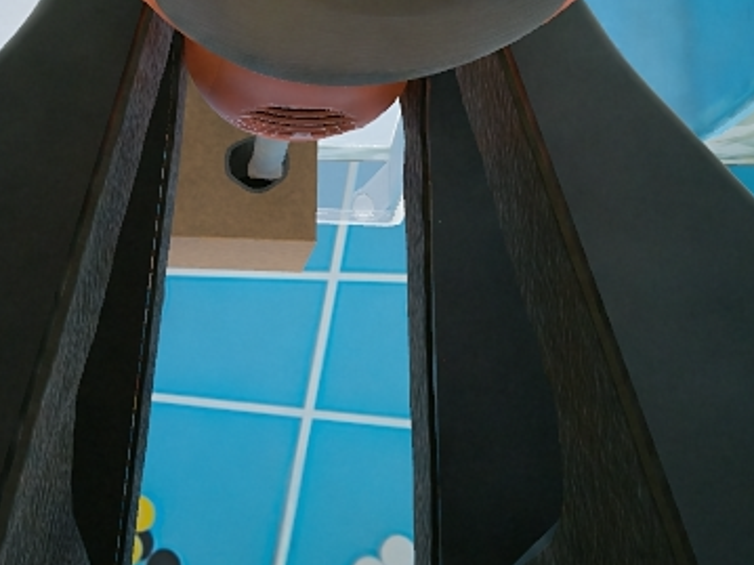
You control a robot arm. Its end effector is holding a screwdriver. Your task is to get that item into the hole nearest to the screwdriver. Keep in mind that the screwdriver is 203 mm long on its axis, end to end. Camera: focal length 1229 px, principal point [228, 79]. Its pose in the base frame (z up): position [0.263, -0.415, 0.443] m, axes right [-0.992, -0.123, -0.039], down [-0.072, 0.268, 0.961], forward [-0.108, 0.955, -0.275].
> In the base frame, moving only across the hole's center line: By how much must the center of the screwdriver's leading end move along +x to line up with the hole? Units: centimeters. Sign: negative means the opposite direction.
0.13

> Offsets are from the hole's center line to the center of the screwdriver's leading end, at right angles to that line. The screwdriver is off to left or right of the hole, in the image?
Right

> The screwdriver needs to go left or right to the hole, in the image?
Left

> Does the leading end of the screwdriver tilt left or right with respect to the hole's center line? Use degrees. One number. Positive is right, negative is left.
0

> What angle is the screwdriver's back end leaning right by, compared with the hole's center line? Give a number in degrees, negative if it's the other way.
0

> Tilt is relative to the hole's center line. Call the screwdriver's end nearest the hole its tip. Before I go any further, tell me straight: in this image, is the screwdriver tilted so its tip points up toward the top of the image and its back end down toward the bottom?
Yes

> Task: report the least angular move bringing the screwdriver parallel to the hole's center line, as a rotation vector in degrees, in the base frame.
[4, 0, 0]

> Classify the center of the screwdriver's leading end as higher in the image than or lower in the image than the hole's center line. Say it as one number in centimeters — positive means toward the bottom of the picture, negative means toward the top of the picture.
0.28

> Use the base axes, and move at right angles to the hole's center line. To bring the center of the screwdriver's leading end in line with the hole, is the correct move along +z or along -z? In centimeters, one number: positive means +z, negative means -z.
-0.28

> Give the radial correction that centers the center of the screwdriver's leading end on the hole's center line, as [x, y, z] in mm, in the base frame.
[1.3, 0.2, -2.8]

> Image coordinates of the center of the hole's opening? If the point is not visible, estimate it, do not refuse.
[256, 162]

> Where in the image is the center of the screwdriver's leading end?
[263, 176]

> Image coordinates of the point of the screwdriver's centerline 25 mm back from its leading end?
[267, 156]

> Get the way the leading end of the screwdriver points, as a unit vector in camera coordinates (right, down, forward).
[0.00, 0.21, 0.98]

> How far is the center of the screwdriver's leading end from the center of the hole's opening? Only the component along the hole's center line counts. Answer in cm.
Can't tell exactly from nearly end-on: about 0.00 to 1.30 cm. A side view would settle it.

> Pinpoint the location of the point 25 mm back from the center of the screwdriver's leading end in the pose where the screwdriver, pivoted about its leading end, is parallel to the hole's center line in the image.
[268, 146]

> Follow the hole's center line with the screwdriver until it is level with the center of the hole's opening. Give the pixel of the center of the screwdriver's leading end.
[263, 177]
